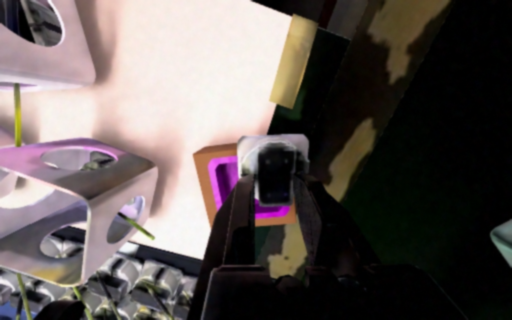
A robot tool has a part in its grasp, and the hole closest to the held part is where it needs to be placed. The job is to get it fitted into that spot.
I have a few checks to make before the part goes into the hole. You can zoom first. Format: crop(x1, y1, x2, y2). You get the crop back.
crop(180, 70, 370, 260)
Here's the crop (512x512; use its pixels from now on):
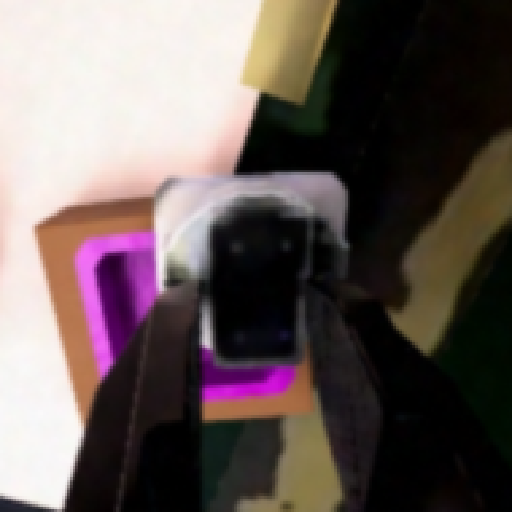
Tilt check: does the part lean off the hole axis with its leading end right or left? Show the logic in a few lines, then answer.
Leading end at (248, 258)
50 mm back along its center line: (276, 352)
If it were straight, that would be at (260, 348)
The difference has a component of 16.1 px right
At about 5.72 px/mm, that's 16.1 / 5.72 = 2.8 mm
Its rear end leans asin(2.8 / 50) = 3° that way, so its leading end points left
So: Left
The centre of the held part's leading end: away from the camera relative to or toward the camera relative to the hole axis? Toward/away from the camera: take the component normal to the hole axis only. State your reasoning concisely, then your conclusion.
Leading end at (248, 258), hole at (188, 319)
Gap along the axis ≈ 6.3 mm
Pushed straight in, it lands at (247, 251)
Its miss has a component of 71.8 px toward the camera
Scale that way ≈ 3.07 px/mm
Offset = 71.8 / 3.07 = 23.4 mm
So: Toward
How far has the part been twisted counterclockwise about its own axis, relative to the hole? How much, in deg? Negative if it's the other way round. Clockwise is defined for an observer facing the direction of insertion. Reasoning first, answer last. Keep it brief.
Across its leading end, its midline runs from (157, 260) to (339, 256)
Matched to the hole, that would run from (158, 269) to (339, 246)
So it's rolled about 6° clockwise
So: -6
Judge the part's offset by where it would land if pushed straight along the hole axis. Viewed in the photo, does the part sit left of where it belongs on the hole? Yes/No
No
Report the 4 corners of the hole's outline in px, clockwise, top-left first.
(90, 254), (265, 234), (279, 380), (120, 394)
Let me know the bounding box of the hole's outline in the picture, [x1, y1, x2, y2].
[90, 234, 279, 394]
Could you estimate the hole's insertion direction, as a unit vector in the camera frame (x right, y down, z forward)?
[0.05, -0.28, 0.96]
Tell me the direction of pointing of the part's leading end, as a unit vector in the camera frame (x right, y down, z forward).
[-0.01, -0.30, 0.96]
